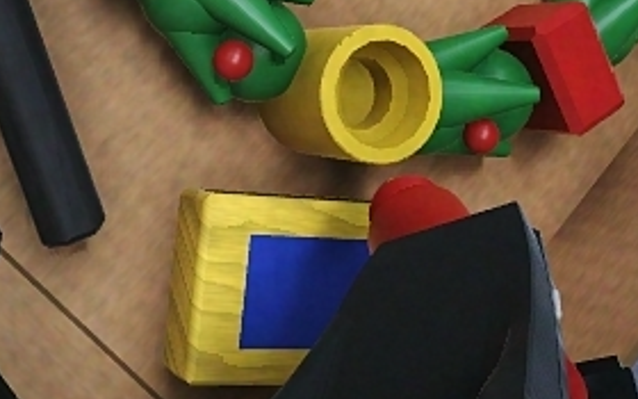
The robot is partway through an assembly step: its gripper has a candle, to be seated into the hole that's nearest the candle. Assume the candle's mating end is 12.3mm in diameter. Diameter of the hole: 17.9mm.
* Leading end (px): x=404, y=207
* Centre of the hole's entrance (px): x=383, y=94
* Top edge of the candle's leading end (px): x=412, y=171
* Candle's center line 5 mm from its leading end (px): x=411, y=219
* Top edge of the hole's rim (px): x=390, y=40
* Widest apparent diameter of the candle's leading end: 76 px
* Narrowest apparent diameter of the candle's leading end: 68 px
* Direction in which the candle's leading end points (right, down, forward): [-0.17, -0.29, 0.94]
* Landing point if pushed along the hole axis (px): x=363, y=198
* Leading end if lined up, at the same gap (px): x=425, y=96
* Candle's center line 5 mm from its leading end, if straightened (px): x=421, y=210
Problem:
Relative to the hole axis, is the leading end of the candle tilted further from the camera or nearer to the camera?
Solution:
Further
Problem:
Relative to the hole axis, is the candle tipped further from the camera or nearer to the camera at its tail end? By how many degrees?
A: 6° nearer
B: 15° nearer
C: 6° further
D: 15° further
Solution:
B
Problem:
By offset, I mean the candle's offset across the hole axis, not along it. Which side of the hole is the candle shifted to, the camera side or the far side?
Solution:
The camera side, 2 mm.
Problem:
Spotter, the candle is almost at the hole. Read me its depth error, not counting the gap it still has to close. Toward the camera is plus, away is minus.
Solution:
+2 mm
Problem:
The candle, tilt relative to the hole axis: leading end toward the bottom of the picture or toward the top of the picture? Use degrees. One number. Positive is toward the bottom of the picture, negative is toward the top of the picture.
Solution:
-19
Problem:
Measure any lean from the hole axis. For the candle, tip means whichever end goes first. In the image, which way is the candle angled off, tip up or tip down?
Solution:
Tip up
